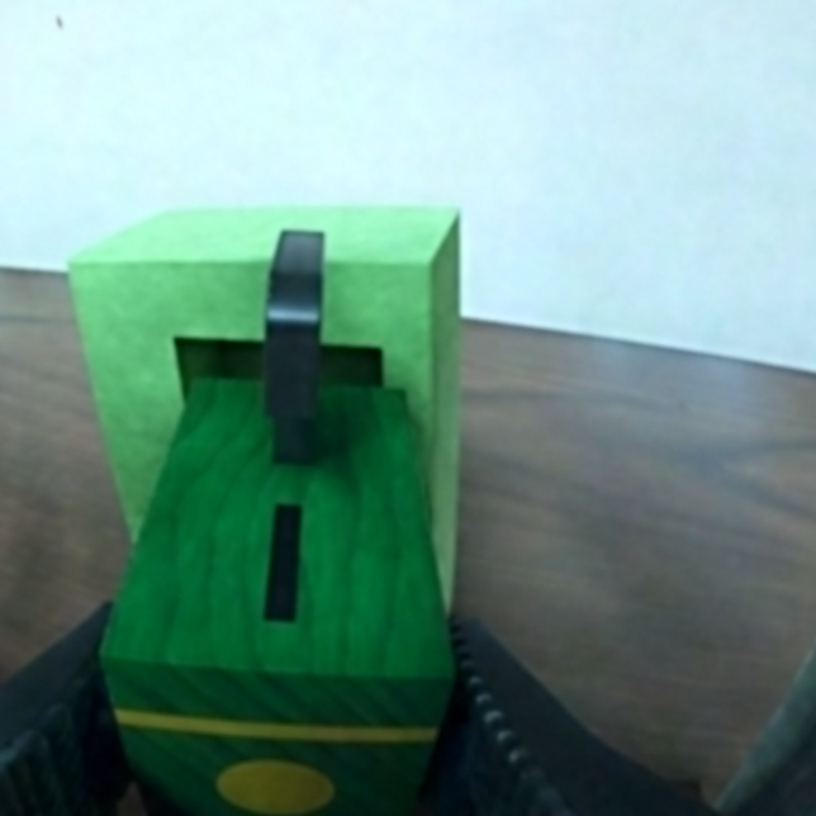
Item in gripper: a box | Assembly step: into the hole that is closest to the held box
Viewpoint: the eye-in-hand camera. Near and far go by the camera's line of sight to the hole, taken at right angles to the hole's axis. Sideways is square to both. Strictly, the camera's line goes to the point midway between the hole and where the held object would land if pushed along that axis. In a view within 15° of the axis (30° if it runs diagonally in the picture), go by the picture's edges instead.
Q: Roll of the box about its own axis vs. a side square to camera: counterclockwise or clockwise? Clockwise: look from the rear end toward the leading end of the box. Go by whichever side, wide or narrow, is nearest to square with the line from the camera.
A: counterclockwise

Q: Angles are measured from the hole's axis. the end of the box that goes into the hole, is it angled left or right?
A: left

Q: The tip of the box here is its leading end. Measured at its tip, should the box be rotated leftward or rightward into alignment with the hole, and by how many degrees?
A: Rightward, 15°

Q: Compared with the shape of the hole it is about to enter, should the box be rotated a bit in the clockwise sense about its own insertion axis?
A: No

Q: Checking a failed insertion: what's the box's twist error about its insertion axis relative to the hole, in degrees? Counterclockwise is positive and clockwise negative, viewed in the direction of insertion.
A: -7°
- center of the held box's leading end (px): (296, 474)
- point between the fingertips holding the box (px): (285, 656)
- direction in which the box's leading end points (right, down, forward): [-0.01, -0.46, 0.89]
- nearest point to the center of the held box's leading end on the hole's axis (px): (267, 466)
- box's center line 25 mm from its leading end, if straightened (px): (237, 573)
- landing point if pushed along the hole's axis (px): (309, 451)
